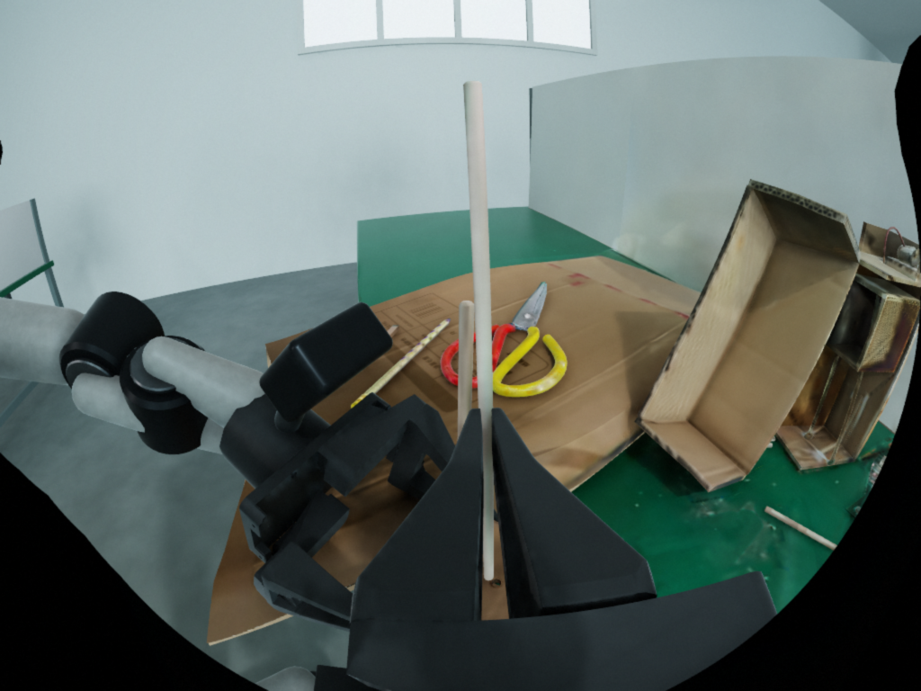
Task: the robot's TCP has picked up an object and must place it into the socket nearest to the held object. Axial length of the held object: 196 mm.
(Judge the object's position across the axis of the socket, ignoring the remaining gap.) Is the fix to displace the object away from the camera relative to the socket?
No
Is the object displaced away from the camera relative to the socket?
Yes
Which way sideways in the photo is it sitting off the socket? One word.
left
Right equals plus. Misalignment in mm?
-3.8 mm
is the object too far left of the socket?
yes
